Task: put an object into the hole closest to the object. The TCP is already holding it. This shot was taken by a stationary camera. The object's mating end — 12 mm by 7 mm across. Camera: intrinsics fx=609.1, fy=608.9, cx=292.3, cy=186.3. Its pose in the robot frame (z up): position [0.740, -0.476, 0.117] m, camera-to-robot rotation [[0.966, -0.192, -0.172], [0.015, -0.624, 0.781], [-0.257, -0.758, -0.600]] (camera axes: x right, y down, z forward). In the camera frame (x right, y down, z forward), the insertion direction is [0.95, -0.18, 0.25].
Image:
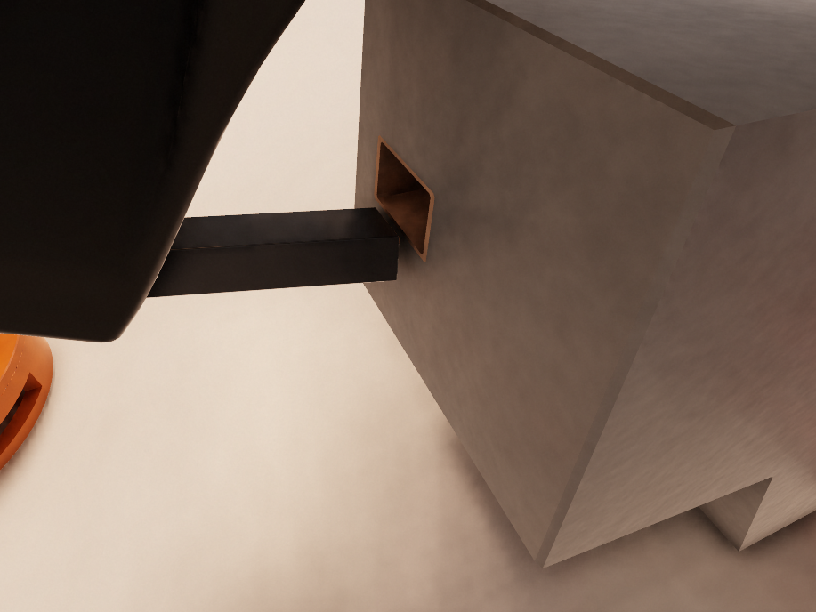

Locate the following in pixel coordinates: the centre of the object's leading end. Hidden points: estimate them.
x=386, y=242
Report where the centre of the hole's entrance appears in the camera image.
x=400, y=196
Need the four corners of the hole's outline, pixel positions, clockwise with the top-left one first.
x=380, y=140, x=430, y=195, x=422, y=256, x=376, y=196
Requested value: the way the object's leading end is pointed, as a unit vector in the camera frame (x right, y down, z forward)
[0.99, -0.05, 0.14]
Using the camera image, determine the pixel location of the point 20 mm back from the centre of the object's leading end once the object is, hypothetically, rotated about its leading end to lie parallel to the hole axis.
x=257, y=271
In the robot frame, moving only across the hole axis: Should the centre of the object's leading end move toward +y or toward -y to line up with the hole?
+y
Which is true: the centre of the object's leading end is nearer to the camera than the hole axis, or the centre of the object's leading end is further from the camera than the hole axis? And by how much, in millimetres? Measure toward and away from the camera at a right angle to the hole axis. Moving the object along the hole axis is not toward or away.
5 mm further
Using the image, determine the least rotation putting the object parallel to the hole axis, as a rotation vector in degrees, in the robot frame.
[3, -2, 10]
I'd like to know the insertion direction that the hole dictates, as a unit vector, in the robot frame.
[0.91, 0.32, -0.26]
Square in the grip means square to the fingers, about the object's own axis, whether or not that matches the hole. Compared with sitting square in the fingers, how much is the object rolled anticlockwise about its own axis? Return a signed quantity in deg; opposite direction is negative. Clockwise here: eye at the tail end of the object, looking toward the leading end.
+10
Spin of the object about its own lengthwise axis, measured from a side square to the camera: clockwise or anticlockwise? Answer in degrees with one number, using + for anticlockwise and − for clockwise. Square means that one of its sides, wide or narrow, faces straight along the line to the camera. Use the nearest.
-24
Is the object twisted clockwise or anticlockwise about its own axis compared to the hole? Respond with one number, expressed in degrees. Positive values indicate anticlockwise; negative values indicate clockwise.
+15
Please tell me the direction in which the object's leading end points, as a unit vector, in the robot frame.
[0.94, 0.15, -0.30]
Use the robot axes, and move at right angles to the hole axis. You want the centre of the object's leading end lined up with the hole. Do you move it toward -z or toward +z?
+z
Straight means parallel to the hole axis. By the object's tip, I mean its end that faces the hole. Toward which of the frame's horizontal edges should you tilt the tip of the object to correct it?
Toward the top edge
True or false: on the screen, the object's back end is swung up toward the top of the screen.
True
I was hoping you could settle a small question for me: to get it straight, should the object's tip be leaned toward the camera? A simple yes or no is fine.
No
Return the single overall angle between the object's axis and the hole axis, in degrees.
10
